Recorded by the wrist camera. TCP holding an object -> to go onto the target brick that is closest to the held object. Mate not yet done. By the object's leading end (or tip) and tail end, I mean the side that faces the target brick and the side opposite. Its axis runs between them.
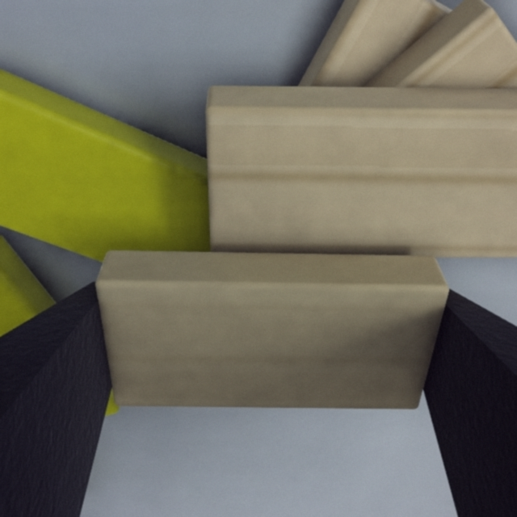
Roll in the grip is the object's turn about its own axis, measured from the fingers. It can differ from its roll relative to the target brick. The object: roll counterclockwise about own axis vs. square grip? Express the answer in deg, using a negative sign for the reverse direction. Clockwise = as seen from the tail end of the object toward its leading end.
0

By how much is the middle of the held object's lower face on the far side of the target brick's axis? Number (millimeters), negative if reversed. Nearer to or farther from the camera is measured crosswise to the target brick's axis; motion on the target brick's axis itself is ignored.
13.8

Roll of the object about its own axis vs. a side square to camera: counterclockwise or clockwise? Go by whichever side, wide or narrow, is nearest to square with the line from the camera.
Clockwise

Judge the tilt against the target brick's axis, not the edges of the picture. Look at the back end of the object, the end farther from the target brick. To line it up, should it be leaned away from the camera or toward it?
Away

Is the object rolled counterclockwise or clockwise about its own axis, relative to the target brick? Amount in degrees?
0°

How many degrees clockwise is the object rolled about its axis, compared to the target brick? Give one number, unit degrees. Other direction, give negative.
0

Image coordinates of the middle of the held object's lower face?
(268, 315)

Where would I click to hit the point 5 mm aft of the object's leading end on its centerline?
(269, 341)

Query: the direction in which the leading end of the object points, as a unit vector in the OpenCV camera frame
[-0.01, -0.56, 0.83]

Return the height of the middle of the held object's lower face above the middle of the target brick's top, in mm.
3.2

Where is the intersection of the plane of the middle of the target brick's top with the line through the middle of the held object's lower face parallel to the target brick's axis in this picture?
(268, 299)

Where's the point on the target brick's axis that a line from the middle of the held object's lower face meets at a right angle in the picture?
(382, 205)
